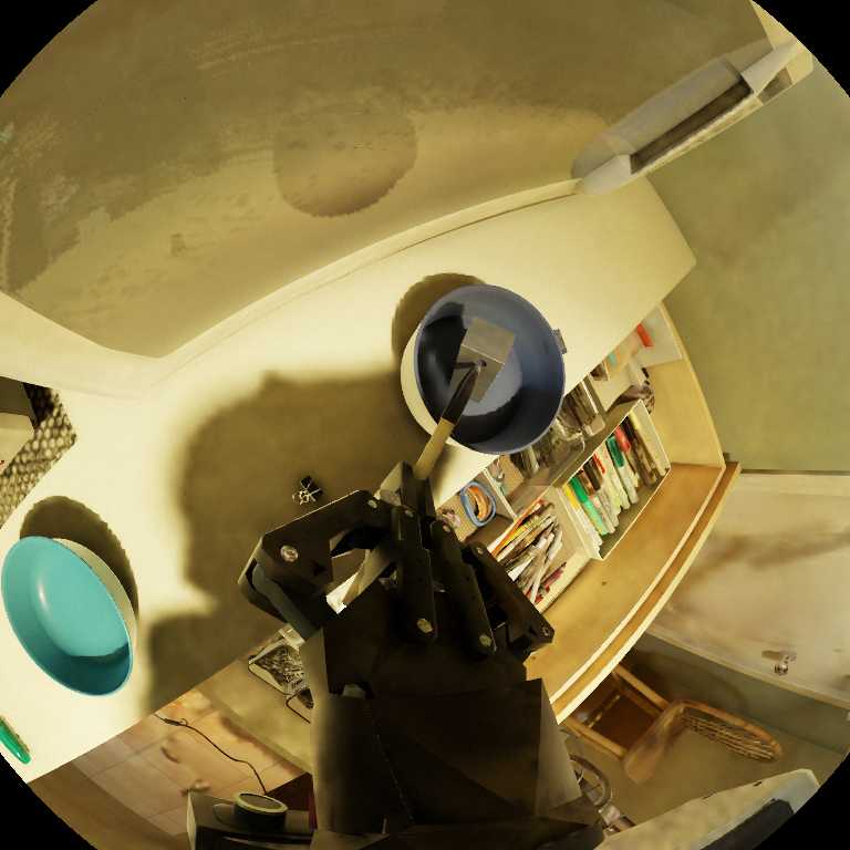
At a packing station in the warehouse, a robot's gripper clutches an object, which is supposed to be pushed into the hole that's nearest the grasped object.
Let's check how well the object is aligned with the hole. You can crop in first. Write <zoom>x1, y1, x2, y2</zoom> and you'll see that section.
<zoom>410, 310, 530, 430</zoom>
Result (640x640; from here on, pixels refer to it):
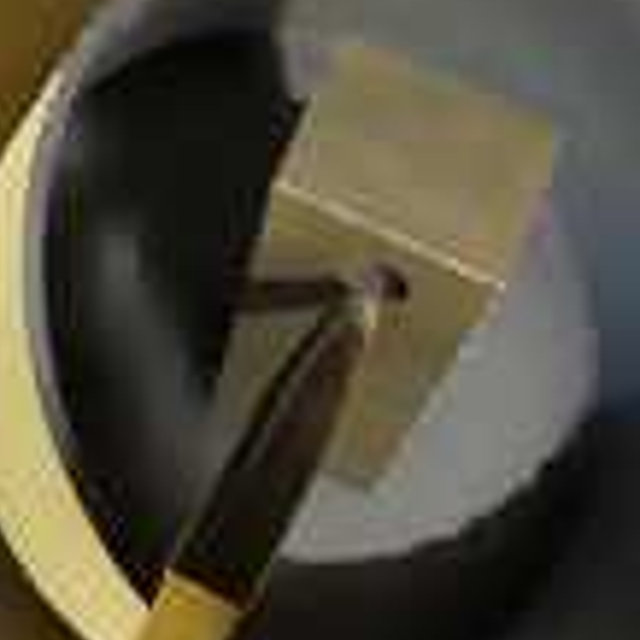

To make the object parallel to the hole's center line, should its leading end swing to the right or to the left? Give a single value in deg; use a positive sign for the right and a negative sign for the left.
-3.5

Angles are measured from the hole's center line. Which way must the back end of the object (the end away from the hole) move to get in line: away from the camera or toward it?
Toward it

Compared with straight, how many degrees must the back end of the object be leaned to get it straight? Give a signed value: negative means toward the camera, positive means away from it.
-6.7°
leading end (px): [361, 295]
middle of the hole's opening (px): [367, 275]
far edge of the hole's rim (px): [360, 291]
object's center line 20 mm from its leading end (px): [270, 468]
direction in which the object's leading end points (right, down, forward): [0.47, -0.88, 0.07]
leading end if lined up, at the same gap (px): [361, 288]
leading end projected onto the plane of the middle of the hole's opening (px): [367, 283]
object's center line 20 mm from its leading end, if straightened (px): [284, 469]
